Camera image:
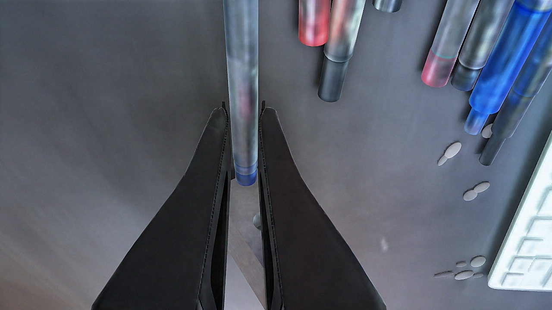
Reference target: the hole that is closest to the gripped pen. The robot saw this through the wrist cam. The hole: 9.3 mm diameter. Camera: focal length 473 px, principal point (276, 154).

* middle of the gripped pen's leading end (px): (246, 178)
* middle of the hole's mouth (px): (265, 220)
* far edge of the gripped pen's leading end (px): (246, 169)
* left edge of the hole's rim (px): (252, 220)
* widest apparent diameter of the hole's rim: 24 px
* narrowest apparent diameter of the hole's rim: 20 px
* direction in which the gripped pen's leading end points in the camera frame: [-0.03, 0.64, 0.77]

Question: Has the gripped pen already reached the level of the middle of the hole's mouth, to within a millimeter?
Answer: no
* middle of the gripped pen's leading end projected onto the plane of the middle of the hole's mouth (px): (247, 212)

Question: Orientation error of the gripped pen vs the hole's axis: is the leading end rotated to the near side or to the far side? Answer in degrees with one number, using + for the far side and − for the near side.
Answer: 0

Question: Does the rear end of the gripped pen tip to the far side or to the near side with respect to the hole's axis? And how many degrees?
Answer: 0°

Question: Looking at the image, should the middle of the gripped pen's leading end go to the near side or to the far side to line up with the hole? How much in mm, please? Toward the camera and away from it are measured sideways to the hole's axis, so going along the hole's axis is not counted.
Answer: near side, 4 mm

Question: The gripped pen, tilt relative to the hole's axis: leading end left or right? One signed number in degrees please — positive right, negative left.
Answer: 0
